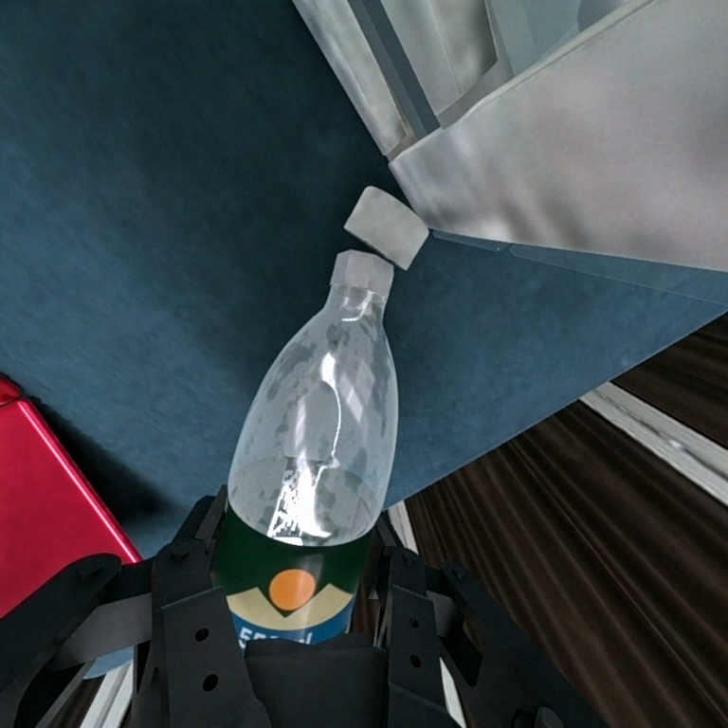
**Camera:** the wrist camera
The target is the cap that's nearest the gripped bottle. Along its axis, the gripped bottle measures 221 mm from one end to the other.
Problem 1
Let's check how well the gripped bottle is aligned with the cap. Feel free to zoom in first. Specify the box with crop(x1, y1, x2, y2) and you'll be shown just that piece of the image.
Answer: crop(230, 150, 570, 490)
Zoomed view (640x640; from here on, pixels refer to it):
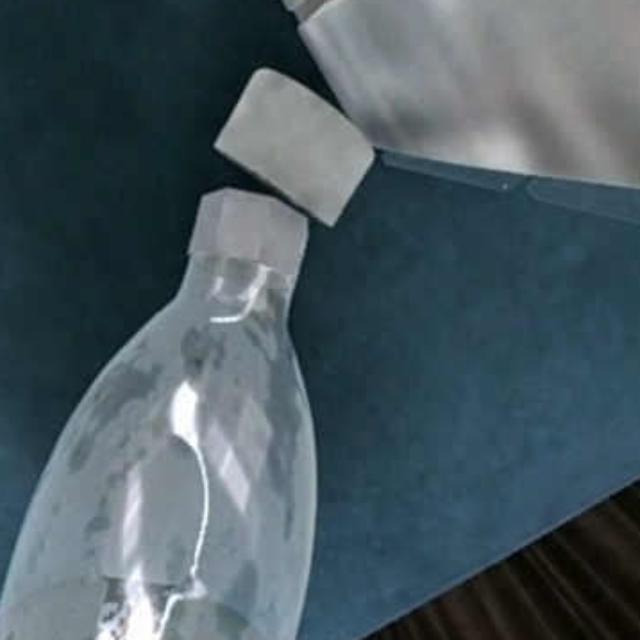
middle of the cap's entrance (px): (274, 187)
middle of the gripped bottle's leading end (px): (257, 215)
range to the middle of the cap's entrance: 12.1 cm
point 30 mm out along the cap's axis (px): (209, 297)
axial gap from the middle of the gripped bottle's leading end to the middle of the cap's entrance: 7.2 mm
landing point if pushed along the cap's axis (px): (273, 187)
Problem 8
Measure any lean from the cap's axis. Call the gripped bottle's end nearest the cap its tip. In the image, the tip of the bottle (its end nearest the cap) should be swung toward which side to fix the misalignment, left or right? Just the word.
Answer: right
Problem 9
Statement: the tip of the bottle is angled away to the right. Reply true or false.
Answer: false
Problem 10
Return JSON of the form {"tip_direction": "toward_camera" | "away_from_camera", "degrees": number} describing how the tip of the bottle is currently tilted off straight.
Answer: {"tip_direction": "away_from_camera", "degrees": 22}
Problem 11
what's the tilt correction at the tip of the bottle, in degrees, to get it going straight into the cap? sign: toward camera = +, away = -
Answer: +22°
